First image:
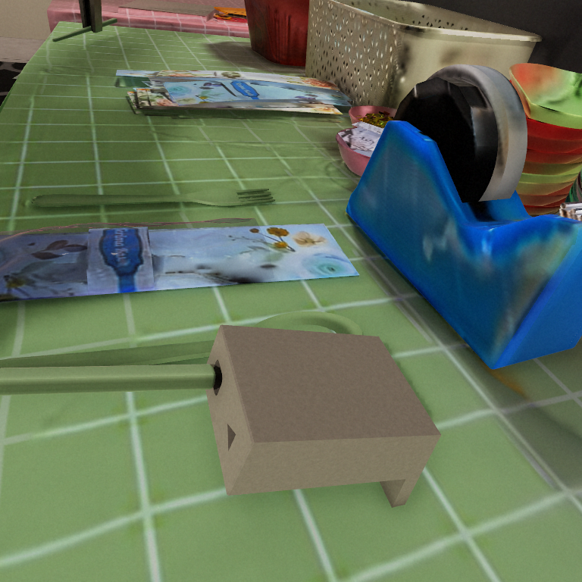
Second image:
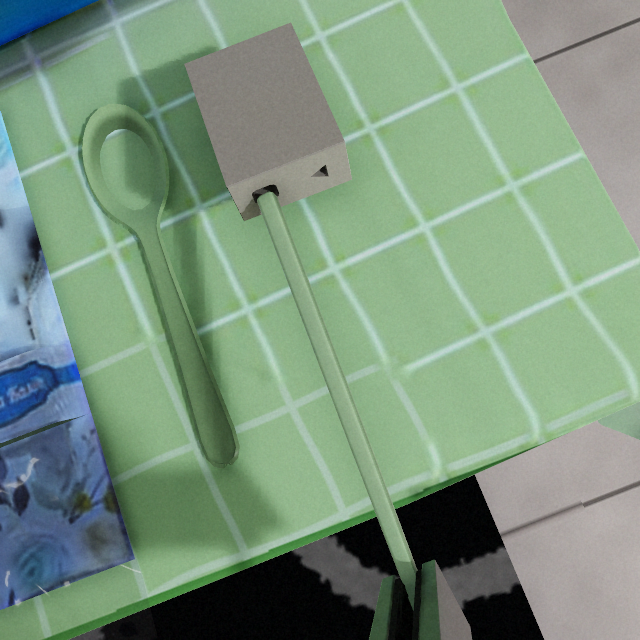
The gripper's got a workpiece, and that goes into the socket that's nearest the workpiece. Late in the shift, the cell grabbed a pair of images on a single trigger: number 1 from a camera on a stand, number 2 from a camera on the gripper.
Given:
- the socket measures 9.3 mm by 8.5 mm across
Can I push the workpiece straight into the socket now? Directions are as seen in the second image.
Not yet. Tilt the workpiece's back end 4° toward the viewer, pivoting on its leading end. Roll it 13° clockwise, as seen from its back end. Then slide it straight in.

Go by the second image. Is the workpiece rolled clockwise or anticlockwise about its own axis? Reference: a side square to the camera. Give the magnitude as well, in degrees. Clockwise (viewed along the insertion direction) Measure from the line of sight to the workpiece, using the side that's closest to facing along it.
Anticlockwise, 14°
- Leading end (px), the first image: (213, 376)
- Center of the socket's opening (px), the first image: (216, 377)
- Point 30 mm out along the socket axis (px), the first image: (111, 375)
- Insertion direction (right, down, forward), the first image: [0.89, 0.10, 0.44]
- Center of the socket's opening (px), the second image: (265, 194)
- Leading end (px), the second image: (266, 196)
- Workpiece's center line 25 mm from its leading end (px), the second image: (288, 255)
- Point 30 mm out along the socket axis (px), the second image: (291, 263)
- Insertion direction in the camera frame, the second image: [-0.32, -0.85, 0.41]
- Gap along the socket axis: 1.2 mm
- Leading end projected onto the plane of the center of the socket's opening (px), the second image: (265, 193)
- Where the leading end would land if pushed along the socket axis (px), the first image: (216, 376)
